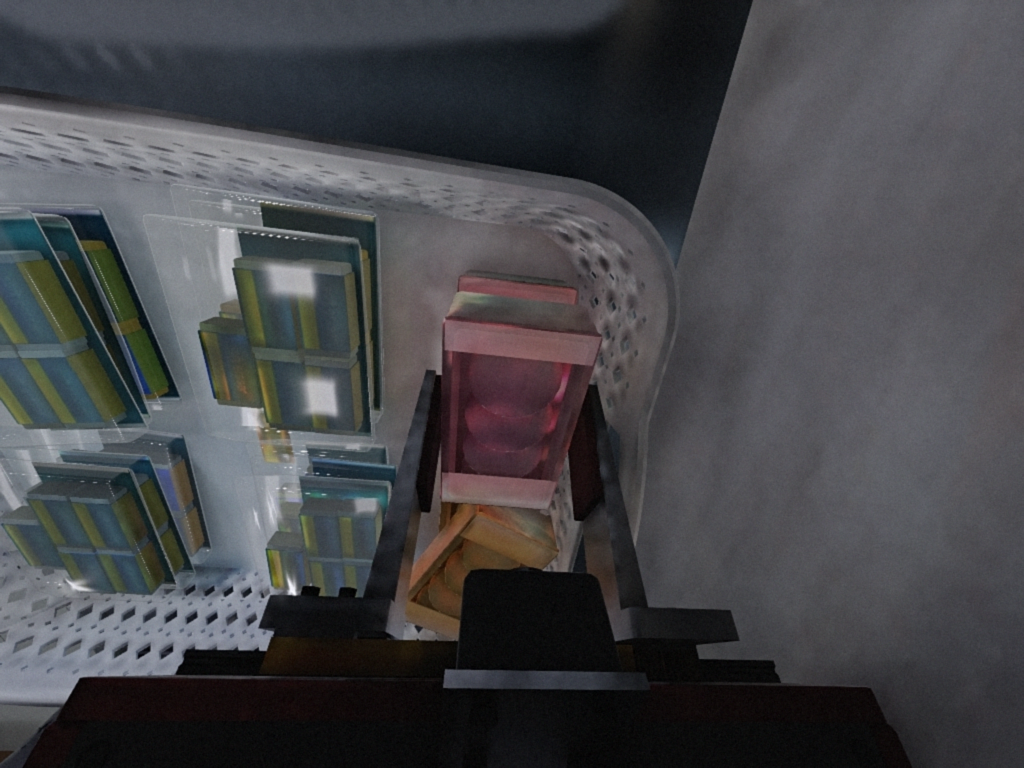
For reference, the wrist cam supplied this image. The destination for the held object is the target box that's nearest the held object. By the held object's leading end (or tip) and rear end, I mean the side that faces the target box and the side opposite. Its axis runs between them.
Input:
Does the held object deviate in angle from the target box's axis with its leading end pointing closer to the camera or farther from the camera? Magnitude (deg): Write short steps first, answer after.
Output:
If it were straight, the held object would be seen about 28° from end-on
It's seen about 39° from end-on
Its rear end leans 39 - 28 = 11° farther from the camera, so its leading end points closer to the camera
Answer: closer, 11°
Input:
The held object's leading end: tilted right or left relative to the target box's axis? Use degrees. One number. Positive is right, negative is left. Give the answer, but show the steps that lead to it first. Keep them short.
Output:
Leading end at (507, 397)
20 mm back along its center line: (507, 430)
If it were straight, that would be at (508, 422)
The difference has a component of 1.4 px left
At about 2.66 px/mm, that's 1.4 / 2.66 = 0.5 mm
Its rear end leans asin(0.5 / 20) = 1° that way, so its leading end points right
Answer: 1
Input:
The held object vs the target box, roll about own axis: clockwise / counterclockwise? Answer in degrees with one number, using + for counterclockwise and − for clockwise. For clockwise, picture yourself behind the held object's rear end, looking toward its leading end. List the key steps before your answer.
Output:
Across its leading end, its midline runs from (450, 391) to (563, 402)
Matched to the target box, that would run from (450, 392) to (563, 402)
So it's rolled about 0°
Answer: 0
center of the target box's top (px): (506, 383)
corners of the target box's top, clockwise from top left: (456, 273), (580, 287), (545, 468), (447, 460)
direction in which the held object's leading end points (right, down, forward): [0.00, -0.60, 0.80]
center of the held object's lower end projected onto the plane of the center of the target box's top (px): (507, 382)
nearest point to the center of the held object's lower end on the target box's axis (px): (506, 397)
